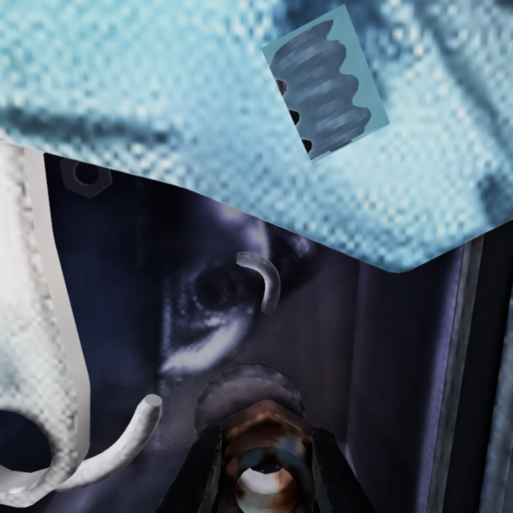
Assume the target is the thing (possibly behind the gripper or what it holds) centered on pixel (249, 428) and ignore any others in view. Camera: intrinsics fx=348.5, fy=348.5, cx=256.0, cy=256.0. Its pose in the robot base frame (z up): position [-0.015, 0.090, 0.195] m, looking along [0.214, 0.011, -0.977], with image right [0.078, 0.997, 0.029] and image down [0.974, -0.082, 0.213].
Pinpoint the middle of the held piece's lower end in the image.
[266, 447]

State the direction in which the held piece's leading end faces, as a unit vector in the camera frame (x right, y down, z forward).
[0.03, -0.09, 1.00]

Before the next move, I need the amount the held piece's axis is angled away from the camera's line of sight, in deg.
34°

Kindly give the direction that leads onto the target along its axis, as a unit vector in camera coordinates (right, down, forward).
[-0.03, -0.21, 0.98]

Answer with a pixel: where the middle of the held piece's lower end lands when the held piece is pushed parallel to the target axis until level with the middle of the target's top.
[265, 439]

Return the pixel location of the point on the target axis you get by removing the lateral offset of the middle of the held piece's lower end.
[249, 435]

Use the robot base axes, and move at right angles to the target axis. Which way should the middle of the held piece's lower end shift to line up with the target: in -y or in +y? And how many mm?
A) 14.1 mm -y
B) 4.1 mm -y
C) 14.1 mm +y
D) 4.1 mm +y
B

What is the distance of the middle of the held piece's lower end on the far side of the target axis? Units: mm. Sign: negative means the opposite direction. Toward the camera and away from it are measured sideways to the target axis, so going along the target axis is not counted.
3.8

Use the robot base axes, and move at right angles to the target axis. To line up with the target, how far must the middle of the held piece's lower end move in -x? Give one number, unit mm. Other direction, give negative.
4.0

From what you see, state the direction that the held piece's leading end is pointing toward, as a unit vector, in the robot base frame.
[0.12, 0.04, -0.99]

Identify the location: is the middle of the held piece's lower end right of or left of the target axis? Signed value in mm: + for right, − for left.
4.2

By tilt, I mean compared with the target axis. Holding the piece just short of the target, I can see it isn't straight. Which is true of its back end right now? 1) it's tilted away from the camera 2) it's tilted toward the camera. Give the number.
2

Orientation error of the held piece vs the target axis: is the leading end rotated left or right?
Right

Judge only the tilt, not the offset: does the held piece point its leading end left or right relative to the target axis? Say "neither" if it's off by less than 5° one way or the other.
neither
